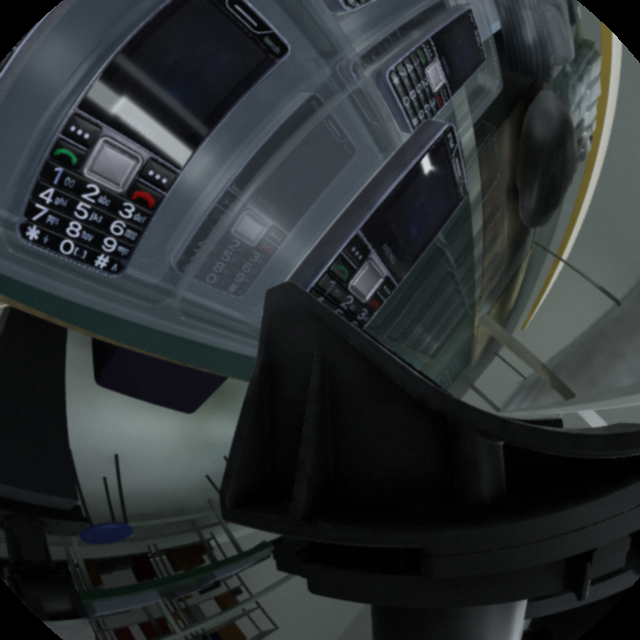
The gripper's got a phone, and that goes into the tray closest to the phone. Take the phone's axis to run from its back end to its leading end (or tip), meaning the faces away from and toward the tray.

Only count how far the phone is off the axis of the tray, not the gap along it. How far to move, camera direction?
3.2 mm toward the camera.
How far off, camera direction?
3.2 mm too far from the camera.
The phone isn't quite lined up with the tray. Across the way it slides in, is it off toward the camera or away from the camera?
away
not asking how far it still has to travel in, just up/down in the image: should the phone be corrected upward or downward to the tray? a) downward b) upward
a
